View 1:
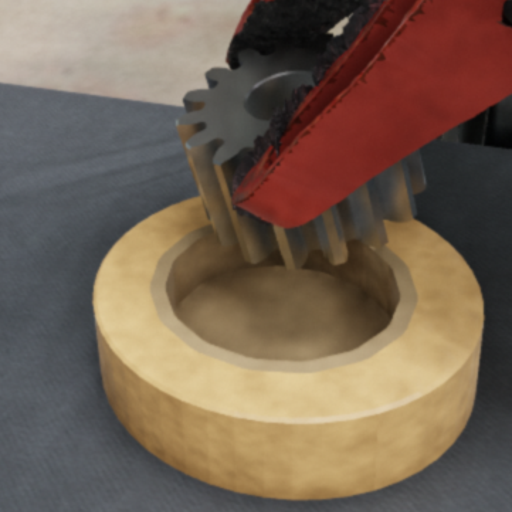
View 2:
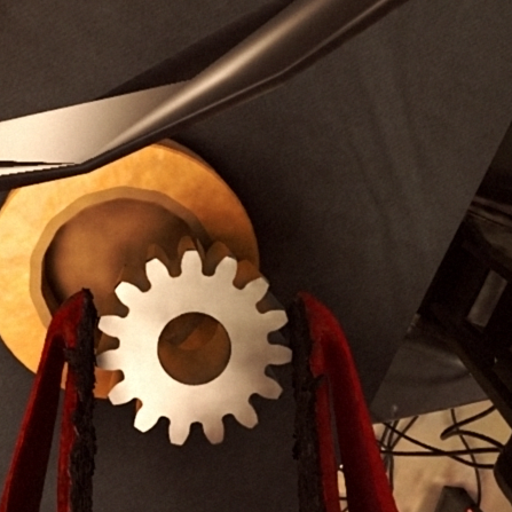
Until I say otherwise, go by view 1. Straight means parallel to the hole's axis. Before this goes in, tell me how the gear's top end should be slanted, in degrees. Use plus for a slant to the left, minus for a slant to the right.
-12°

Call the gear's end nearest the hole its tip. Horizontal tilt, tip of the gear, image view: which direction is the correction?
Left

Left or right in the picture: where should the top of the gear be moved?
Right

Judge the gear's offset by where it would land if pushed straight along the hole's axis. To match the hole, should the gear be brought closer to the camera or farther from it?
Closer

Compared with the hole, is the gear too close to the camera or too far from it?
Too far

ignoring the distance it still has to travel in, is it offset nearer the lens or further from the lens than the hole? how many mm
further from the lens, 16.0 mm

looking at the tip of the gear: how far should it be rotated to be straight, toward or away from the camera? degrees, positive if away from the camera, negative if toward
-7°

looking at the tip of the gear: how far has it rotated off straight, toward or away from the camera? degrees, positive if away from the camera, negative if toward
+7°

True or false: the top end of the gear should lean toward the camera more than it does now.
False

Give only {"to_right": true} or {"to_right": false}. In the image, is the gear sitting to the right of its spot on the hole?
{"to_right": true}

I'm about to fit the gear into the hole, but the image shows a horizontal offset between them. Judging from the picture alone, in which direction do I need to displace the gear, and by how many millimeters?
Left, 6.3 mm.

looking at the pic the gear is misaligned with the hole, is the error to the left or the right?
to the right
